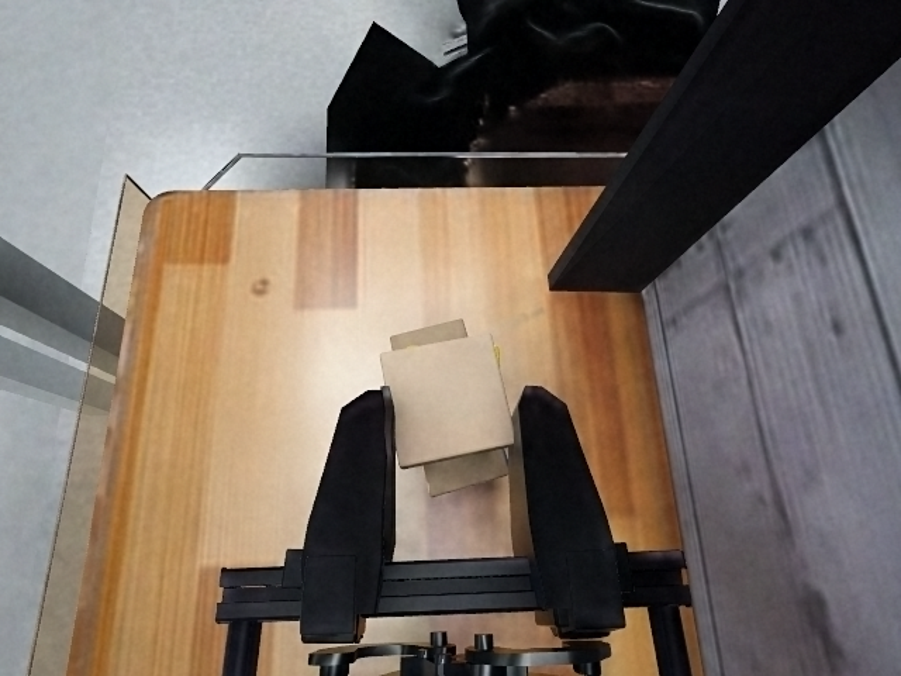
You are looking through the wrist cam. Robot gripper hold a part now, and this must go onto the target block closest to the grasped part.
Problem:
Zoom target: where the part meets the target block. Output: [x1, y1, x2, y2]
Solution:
[300, 340, 560, 600]
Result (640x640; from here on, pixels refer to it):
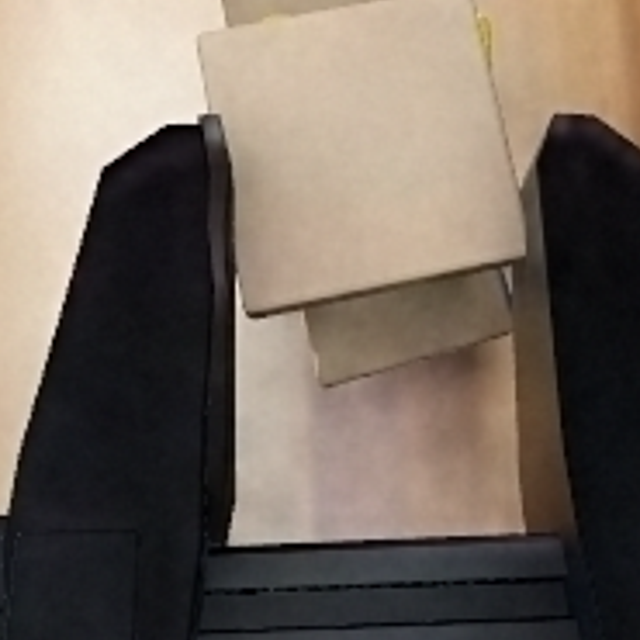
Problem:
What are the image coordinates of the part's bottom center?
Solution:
(355, 163)
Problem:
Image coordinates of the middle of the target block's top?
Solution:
(379, 119)
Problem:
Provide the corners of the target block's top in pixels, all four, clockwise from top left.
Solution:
(260, 12), (491, 11), (502, 230), (259, 233)
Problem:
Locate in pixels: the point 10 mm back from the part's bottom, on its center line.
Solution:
(360, 148)
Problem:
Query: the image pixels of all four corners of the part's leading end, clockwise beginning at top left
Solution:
(202, 63), (454, 16), (512, 266), (247, 321)
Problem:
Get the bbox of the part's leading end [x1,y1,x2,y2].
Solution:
[202, 16, 512, 321]
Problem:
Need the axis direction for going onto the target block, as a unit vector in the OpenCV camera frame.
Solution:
[-0.06, 0.30, 0.95]
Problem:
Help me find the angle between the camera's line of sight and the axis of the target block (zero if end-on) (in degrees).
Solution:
13°
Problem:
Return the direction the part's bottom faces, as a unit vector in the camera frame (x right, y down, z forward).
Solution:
[-0.07, 0.28, 0.96]
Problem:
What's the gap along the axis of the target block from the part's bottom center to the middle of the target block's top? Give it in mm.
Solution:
Can't tell exactly from nearly end-on: about 0 to 17 mm. A side view would settle it.
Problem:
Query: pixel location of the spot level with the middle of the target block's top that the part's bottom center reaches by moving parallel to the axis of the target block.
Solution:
(349, 183)
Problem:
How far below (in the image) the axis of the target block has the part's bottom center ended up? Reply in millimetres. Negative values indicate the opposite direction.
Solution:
8.1
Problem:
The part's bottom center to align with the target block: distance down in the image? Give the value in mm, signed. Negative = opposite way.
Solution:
-8.1
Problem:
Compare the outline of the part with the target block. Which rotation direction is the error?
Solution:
Counterclockwise
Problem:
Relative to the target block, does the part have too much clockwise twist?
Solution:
No.
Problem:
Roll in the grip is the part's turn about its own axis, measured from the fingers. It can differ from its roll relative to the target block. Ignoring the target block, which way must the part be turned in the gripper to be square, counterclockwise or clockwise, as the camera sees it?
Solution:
It must be turned clockwise in the gripper.
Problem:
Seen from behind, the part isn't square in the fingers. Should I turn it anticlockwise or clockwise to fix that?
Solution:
clockwise
